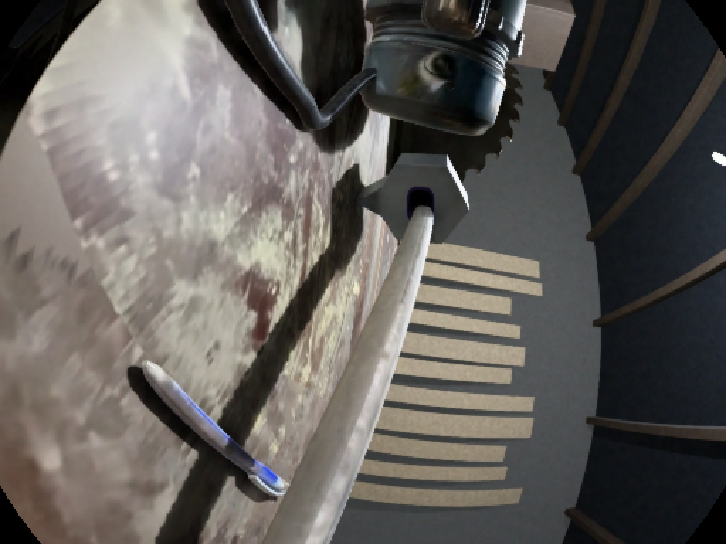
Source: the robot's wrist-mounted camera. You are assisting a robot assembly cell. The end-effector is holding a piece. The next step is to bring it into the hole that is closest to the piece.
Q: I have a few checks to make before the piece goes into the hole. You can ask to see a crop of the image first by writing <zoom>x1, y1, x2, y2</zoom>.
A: <zoom>360, 150, 510, 300</zoom>
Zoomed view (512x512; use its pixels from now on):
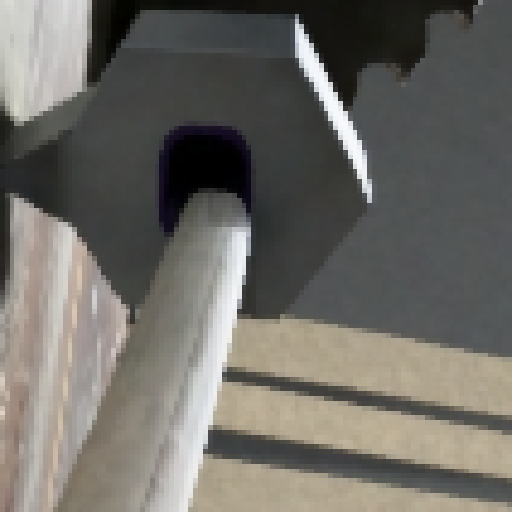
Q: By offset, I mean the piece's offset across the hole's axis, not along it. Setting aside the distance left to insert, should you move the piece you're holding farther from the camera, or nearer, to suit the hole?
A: Nearer
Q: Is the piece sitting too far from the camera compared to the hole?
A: Yes
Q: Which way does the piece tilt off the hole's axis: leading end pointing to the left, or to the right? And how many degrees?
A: right, 4°
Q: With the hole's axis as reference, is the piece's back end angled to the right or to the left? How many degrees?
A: left, 4°
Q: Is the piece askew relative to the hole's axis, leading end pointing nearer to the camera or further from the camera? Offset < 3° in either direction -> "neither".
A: neither
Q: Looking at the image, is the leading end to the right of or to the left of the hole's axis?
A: right
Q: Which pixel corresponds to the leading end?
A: (215, 236)
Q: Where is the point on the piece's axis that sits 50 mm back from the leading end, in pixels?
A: (180, 344)
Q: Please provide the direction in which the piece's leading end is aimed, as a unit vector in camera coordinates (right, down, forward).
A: [0.31, -0.59, 0.75]
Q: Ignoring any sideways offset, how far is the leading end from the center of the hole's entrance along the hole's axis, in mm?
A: Hard to tell at this size: roughly 0 to 22 mm. A closer look would help.
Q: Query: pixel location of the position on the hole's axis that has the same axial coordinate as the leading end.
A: (204, 193)
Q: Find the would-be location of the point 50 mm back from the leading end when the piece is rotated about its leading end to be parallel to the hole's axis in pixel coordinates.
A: (196, 342)
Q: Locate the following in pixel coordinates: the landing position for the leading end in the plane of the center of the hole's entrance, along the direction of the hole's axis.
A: (216, 232)
